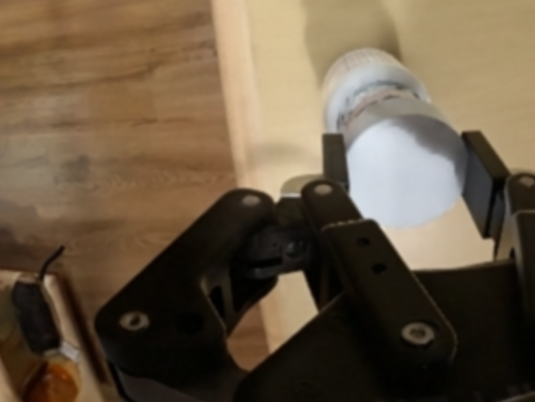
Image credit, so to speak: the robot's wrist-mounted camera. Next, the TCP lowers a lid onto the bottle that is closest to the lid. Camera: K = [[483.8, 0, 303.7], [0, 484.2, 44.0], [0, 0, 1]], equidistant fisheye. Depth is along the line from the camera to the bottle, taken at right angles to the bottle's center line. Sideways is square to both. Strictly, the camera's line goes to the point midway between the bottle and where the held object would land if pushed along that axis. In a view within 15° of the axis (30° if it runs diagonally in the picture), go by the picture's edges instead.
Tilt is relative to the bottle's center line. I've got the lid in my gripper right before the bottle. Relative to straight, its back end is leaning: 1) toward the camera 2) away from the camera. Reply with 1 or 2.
2
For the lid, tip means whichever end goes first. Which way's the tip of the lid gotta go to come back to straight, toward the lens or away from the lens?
Away
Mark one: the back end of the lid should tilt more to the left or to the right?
right
